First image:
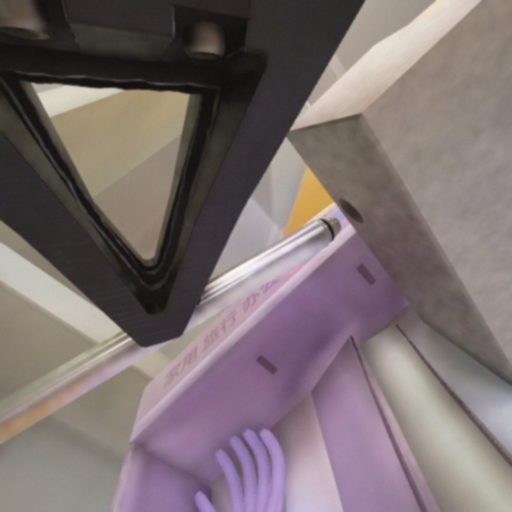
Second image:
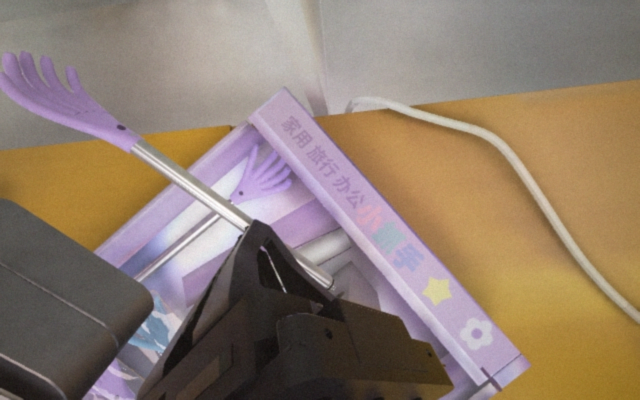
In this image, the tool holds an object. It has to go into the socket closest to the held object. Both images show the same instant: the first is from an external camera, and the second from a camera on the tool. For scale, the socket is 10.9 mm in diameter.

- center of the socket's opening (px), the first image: (350, 211)
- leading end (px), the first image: (337, 223)
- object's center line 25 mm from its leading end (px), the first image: (274, 260)
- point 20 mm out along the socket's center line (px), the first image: (304, 253)
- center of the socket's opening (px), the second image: (338, 297)
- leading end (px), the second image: (335, 288)
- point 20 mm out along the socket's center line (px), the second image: (318, 272)
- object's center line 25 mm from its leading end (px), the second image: (305, 267)
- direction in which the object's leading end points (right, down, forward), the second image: [0.76, 0.60, 0.23]
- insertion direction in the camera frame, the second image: [0.63, 0.78, -0.06]
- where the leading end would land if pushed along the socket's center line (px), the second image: (340, 294)
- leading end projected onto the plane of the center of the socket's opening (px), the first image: (349, 212)

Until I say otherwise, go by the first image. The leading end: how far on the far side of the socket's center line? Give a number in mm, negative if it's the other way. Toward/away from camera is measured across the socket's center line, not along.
2

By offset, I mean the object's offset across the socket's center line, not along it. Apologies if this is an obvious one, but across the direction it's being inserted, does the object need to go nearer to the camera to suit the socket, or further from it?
nearer

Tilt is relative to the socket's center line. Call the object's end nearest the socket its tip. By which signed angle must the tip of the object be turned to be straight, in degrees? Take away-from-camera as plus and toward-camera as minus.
-18°

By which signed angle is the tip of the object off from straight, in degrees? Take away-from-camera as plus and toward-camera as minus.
+18°

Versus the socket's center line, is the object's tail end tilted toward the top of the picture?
yes
